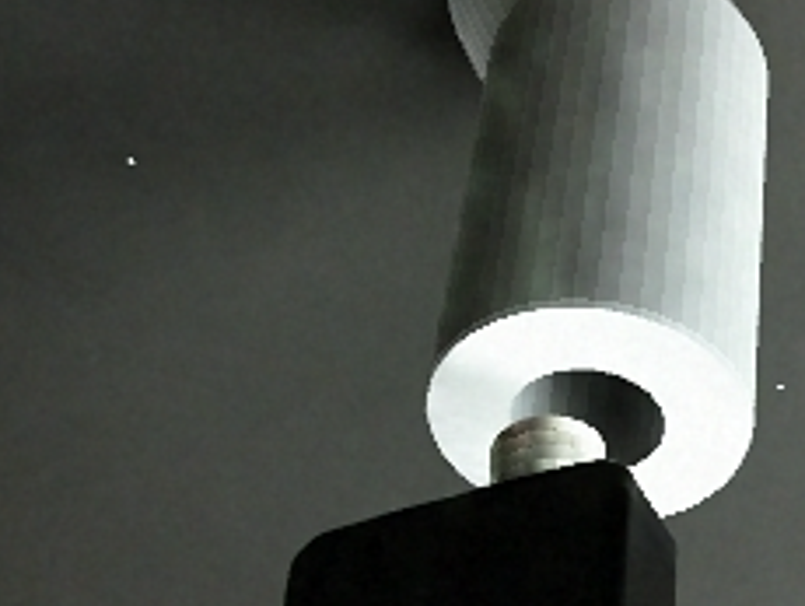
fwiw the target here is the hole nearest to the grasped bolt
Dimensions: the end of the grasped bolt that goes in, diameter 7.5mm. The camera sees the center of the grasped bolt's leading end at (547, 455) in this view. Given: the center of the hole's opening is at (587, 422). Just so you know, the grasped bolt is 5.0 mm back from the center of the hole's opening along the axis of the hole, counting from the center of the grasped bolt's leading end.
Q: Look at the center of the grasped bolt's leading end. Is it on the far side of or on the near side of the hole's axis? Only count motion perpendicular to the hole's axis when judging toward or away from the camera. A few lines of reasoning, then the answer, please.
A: Leading end at (547, 455), hole at (587, 422)
Gap along the axis ≈ 5.0 mm
Pushed straight in, it lands at (555, 398)
Its miss has a component of 19.5 px to the near side
Scale that way ≈ 9.96 px/mm
Offset = 19.5 / 9.96 = 2.0 mm
Final answer: Near side

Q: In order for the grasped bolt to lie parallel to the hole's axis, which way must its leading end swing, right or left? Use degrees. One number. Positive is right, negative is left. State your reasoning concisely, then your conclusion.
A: Leading end at (547, 455)
10 mm back along its center line: (549, 576)
If it were straight, that would be at (531, 578)
The difference has a component of 17.7 px right
At about 16.3 px/mm, that's 17.7 / 16.3 = 1.1 mm
Its tail end leans asin(1.1 / 10) = 6° that way, so its leading end points left
Final answer: 6

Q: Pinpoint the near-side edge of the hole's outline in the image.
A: (594, 369)

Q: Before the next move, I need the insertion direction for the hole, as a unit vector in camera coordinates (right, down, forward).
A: [0.11, -0.74, 0.67]

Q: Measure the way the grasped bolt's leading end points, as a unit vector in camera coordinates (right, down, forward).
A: [0.00, -0.72, 0.70]

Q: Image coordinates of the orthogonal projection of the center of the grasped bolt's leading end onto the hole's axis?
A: (580, 479)
